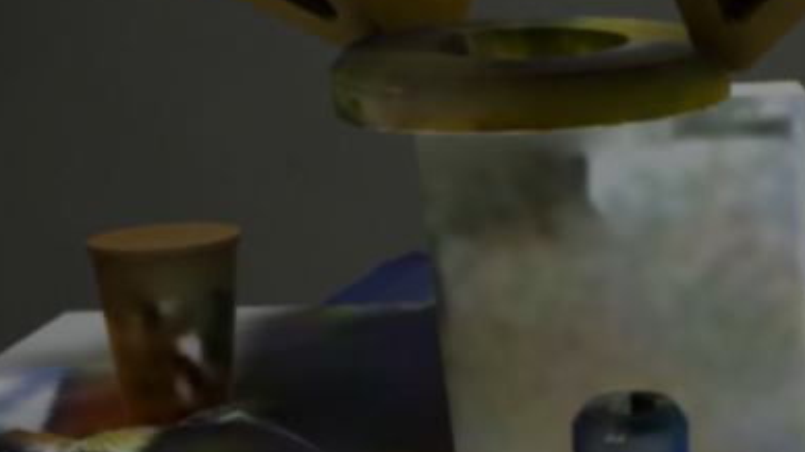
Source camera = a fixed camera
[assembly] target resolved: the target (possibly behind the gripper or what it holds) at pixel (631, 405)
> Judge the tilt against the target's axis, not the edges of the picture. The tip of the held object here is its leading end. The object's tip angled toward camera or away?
away
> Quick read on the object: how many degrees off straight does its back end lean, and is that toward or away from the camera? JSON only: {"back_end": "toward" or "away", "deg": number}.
{"back_end": "toward", "deg": 2}
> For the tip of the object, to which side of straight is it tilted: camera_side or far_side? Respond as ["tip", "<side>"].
["tip", "far_side"]
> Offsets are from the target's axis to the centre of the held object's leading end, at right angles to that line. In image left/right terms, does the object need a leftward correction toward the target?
No
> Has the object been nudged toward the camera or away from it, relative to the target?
Away from it
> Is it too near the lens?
No
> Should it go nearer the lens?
Yes
